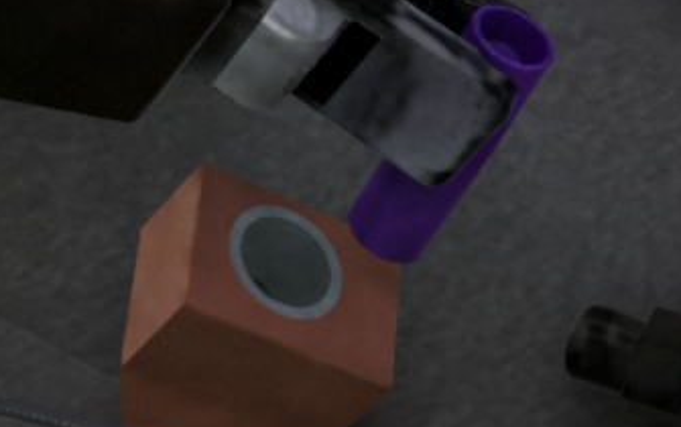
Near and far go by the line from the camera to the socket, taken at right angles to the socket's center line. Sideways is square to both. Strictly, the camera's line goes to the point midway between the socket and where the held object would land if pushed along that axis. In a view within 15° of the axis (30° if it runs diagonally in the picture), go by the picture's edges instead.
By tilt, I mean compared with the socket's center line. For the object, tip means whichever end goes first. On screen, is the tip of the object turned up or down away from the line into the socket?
down
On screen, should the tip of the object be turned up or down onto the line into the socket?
up
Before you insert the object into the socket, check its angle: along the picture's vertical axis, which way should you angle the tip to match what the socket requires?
Up
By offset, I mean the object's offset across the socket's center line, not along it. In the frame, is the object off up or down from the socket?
down
